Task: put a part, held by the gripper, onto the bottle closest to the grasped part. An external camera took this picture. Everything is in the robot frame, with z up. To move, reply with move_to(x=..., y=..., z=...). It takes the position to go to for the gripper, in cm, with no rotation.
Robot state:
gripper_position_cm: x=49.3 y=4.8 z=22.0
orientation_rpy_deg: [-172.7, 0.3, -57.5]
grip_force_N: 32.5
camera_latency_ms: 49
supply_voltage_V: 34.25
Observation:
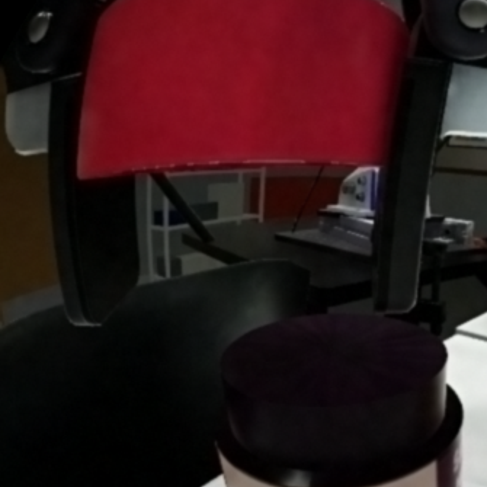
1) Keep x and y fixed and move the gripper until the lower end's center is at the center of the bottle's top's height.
move_to(x=49.3, y=4.8, z=18.8)
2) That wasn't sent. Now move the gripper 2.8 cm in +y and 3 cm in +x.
move_to(x=52.3, y=7.6, z=22.0)
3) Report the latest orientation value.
[-172.7, 0.3, -57.5]
